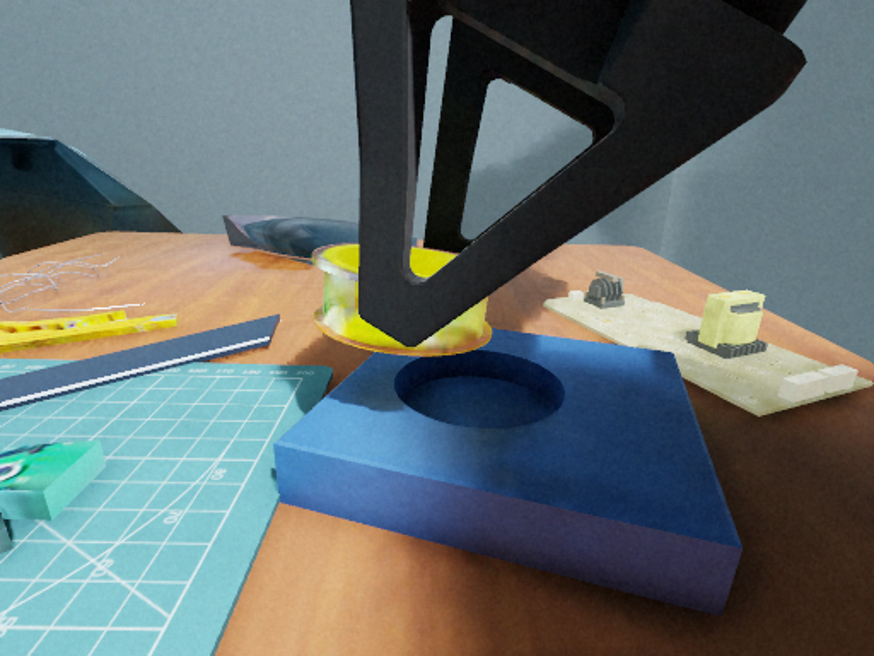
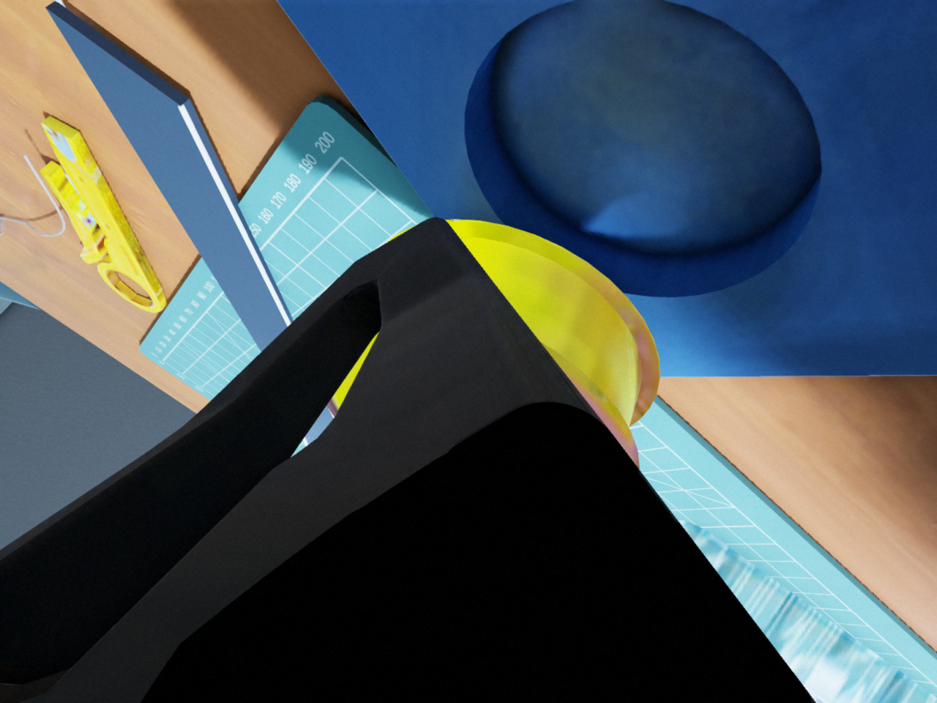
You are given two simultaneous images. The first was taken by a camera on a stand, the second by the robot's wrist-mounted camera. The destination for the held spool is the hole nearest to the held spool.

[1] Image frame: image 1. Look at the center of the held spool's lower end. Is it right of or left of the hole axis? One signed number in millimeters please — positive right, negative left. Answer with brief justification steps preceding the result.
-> Leading end at [404, 321], hole at [478, 382]
Gap along the axis ≈ 21.1 mm
Pushed straight in, it lands at [403, 390]
Its miss has a component of 74.5 px left
Scale that way ≈ 3.38 px/mm
Offset = 74.5 / 3.38 = 22.0 mm
Answer: -22.0
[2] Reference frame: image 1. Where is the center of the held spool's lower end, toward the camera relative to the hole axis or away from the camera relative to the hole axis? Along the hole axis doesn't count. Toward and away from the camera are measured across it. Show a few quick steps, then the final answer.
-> Image 1: leading end at [404, 321], hole at [478, 382]
Image 2: leading end at [504, 345], hole at [624, 174]
Let g be the gap along the axis, d the offset away from image 1's camera, and s the offset to the right in image 1
s ≈ -22.0 mm
In image 1 it looks 15.2 mm out along the axis: 0.89 g + 0.45 d + 0.04 s = 15.2
In image 2 it looks -5.6 mm across the axis (right is positive): -0.86 d + 0.51 s = -5.6
Solving: g = 21.4 mm, d = -6.5 mm
Answer: toward
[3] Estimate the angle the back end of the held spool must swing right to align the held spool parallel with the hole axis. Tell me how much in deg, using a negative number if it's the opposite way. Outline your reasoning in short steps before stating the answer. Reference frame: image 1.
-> Leading end at [404, 321]
10 mm back along its center line: [407, 286]
If it were straight, that would be at [404, 286]
The difference has a component of 3.1 px right
At about 3.72 px/mm, that's 3.1 / 3.72 = 0.8 mm
Its back end leans asin(0.8 / 10) = 5° that way, so its leading end points left
Answer: -5
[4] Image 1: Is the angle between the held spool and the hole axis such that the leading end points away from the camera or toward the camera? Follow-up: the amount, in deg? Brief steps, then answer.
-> If it were straight, the held spool would be seen about 70° from end-on
It's seen about 72° from end-on
Its back end leans 72 - 70 = 2° away from the camera, so its leading end points toward the camera
Answer: 2 degrees toward
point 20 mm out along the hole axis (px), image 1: [482, 320]
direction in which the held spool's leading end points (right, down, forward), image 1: [-0.11, 0.94, 0.32]
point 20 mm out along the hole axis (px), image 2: [578, 271]
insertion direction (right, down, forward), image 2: [0.41, -0.76, 0.50]
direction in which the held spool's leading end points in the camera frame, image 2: [0.38, -0.72, 0.57]
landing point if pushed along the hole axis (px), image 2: [551, 252]
